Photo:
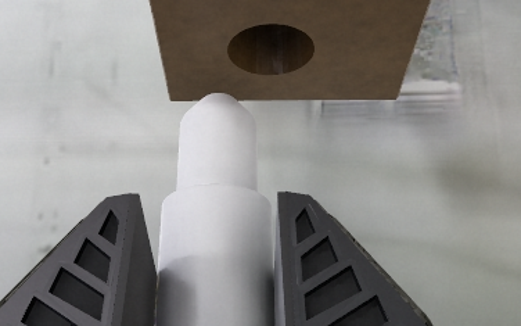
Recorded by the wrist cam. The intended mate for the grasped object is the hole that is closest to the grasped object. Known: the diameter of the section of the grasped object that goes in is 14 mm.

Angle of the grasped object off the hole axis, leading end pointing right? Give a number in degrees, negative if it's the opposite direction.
0
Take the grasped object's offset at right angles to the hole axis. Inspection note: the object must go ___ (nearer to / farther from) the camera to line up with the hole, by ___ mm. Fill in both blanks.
Nearer to, 4 mm
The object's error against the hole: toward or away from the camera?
Away
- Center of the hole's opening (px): (270, 51)
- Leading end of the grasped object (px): (219, 101)
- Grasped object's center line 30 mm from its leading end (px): (215, 256)
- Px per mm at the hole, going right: 5.4
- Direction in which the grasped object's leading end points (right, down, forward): [0.01, -0.84, 0.53]
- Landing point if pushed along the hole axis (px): (219, 64)
